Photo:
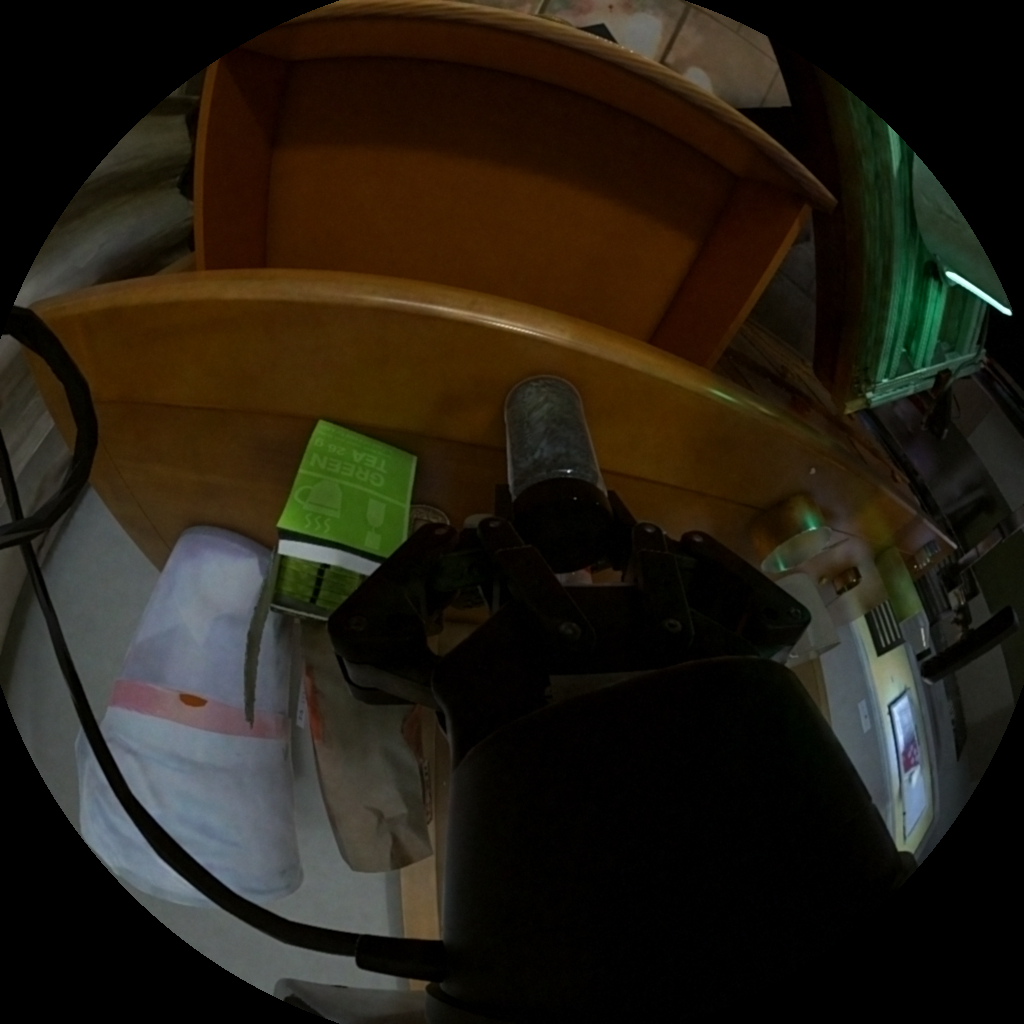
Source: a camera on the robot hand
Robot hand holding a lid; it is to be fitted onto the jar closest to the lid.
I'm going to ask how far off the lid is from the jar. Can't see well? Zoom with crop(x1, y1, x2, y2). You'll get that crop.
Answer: crop(470, 450, 650, 630)
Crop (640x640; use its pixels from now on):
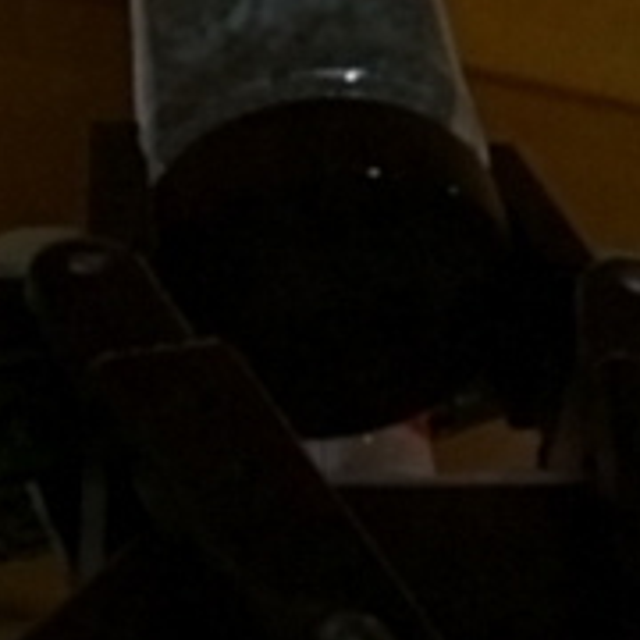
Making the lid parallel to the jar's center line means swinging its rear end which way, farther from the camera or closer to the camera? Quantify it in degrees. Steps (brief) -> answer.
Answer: Leading end at [318, 244]
10 mm back along its center line: [327, 303]
If it were straight, that would be at [328, 314]
The difference has a component of 9.1 px closer to the camera
At about 4.65 px/mm, that's 9.1 / 4.65 = 2.0 mm
Its rear end leans asin(2.0 / 10) = 12° that way, so its leading end points farther from the camera
Final answer: farther, 12°
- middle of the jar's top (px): [315, 201]
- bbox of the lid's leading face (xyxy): [133, 95, 500, 368]
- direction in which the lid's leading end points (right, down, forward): [-0.01, -0.67, 0.75]
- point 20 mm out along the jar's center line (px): [334, 339]
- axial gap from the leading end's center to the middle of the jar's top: 6.7 mm
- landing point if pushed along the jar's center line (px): [312, 200]
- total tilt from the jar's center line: 11°
